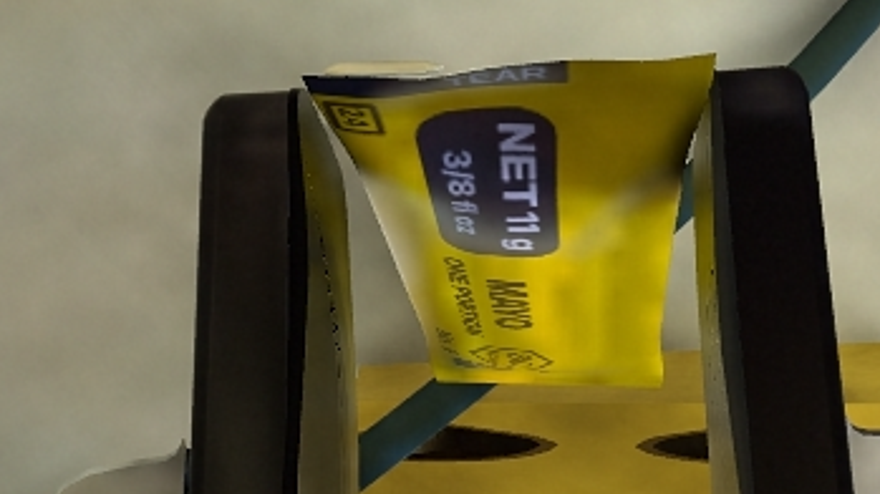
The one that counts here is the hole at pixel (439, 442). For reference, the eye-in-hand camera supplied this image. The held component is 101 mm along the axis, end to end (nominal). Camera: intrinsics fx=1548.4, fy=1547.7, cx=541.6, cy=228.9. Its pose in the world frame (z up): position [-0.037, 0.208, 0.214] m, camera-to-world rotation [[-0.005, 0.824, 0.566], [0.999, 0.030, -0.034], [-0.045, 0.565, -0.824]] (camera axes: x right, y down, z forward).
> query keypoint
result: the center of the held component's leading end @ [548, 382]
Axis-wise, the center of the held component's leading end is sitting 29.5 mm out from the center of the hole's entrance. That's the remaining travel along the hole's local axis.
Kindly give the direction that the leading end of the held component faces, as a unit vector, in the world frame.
[0.80, 0.01, -0.60]

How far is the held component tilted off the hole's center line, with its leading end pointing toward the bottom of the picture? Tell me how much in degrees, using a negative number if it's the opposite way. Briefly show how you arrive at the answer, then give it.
Leading end at [548, 382]
50 mm back along its center line: [534, 268]
If it were straight, that would be at [480, 239]
The difference has a component of 30.3 px toward the bottom of the picture
At about 9.26 px/mm, that's 30.3 / 9.26 = 3.3 mm
Its tail end leans asin(3.3 / 50) = 4° that way, so its leading end points toward the top of the picture
=> -4

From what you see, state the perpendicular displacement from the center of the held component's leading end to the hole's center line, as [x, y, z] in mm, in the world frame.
[2.3, -20.4, -1.1]

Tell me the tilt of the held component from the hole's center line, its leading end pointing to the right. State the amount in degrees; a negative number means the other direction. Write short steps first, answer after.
Leading end at [548, 382]
50 mm back along its center line: [534, 268]
If it were straight, that would be at [480, 239]
The difference has a component of 53.8 px to the right
At about 9.85 px/mm, that's 53.8 / 9.85 = 5.5 mm
Its tail end leans asin(5.5 / 50) = 6° that way, so its leading end points to the left
=> -6

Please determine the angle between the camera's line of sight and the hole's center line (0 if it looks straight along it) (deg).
19

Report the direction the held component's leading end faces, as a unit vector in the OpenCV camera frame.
[0.03, 0.32, 0.95]

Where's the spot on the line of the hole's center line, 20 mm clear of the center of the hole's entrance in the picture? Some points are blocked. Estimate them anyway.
[410, 405]

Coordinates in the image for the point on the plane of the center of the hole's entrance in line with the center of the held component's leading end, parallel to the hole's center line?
[576, 440]
